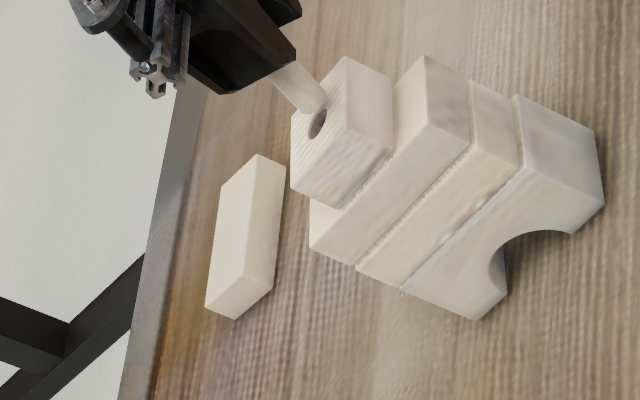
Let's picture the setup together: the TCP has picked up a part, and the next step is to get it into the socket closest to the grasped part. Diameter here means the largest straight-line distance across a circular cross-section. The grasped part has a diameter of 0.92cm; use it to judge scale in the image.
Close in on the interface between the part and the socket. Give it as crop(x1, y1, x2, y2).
crop(260, 40, 380, 160)
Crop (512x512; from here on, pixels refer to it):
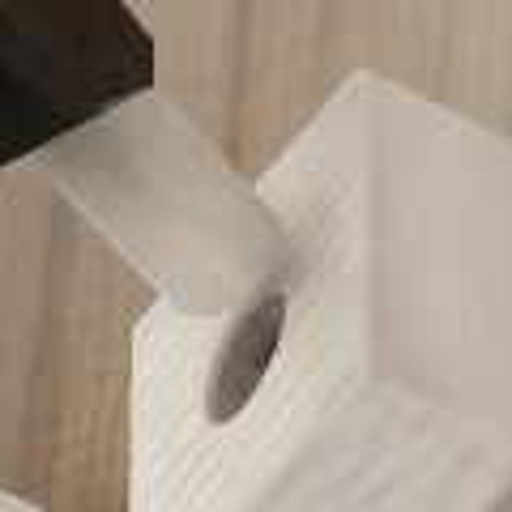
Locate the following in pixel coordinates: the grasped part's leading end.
(229, 264)
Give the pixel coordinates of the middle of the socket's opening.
(241, 354)
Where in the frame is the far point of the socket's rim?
(217, 343)
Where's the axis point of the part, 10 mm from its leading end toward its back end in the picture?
(140, 173)
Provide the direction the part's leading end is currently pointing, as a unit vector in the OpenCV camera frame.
[0.58, 0.56, 0.59]
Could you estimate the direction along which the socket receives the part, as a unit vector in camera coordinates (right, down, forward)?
[0.84, 0.38, 0.39]
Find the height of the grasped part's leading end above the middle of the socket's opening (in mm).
3 mm
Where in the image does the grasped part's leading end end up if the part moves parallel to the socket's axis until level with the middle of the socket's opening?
(273, 285)
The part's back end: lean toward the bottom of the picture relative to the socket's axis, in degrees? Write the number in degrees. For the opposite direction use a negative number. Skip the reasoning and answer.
-16.5
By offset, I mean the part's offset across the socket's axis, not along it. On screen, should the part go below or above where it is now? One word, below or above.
below
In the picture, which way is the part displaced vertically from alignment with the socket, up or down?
Up
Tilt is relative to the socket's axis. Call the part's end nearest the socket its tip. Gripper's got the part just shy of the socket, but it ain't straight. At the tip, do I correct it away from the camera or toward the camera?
Toward
